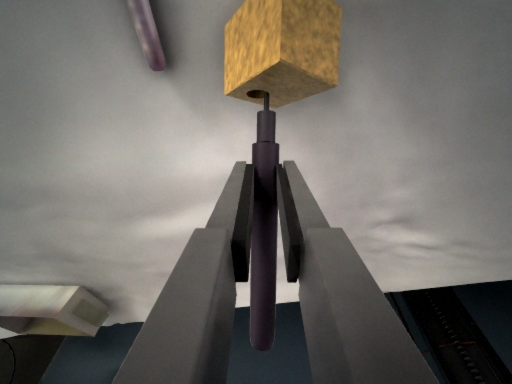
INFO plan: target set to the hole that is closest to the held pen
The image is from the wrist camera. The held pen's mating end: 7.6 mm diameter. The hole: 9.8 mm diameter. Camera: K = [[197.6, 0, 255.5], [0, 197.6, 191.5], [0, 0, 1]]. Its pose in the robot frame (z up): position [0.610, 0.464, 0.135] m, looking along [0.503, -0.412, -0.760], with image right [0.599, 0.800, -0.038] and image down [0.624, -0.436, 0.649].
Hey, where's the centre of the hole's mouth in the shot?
(257, 94)
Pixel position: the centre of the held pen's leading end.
(266, 92)
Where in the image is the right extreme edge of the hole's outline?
(269, 94)
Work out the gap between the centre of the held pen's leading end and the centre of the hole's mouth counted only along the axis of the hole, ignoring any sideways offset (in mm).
1 mm
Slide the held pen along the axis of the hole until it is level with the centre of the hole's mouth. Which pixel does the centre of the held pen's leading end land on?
(266, 89)
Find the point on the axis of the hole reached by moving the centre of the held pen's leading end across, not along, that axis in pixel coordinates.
(257, 96)
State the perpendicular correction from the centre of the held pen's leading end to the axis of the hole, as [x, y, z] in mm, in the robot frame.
[0.1, -4.8, -4.4]
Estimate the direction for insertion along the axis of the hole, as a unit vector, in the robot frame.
[-0.66, 0.49, -0.56]
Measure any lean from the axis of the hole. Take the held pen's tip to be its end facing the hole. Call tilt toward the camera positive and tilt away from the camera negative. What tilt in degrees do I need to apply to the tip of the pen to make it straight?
+2°
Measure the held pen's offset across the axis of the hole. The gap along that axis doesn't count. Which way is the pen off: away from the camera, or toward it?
toward
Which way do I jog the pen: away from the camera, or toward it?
away
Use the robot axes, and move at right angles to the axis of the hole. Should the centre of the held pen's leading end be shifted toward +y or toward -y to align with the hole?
-y
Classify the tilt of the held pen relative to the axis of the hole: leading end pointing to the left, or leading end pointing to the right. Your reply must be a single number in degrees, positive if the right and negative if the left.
0
